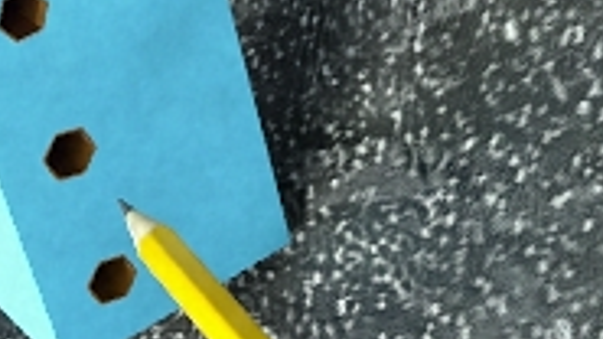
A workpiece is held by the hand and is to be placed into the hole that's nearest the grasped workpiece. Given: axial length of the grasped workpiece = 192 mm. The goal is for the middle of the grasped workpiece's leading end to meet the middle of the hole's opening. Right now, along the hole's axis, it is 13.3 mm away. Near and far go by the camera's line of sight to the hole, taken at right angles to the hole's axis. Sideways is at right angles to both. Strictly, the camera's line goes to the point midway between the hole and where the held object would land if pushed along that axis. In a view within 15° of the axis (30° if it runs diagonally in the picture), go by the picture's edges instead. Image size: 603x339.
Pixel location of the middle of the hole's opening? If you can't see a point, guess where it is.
(69, 154)
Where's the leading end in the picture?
(119, 200)
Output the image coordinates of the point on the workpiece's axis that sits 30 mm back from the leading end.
(201, 295)
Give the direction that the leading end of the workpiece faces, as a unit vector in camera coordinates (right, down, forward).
[-0.52, -0.44, 0.73]
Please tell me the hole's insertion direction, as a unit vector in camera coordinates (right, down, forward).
[-0.59, -0.37, 0.72]
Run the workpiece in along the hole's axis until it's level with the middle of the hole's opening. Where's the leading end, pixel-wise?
(80, 169)
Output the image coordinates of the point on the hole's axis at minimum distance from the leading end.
(108, 185)
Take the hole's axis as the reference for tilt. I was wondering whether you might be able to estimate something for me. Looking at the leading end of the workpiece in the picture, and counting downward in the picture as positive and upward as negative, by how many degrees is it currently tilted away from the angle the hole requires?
-6°
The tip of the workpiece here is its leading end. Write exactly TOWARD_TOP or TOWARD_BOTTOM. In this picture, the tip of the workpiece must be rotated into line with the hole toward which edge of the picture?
TOWARD_BOTTOM
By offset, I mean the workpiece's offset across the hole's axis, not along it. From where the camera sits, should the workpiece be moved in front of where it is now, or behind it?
in front
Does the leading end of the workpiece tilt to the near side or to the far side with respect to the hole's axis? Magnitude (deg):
0 degrees
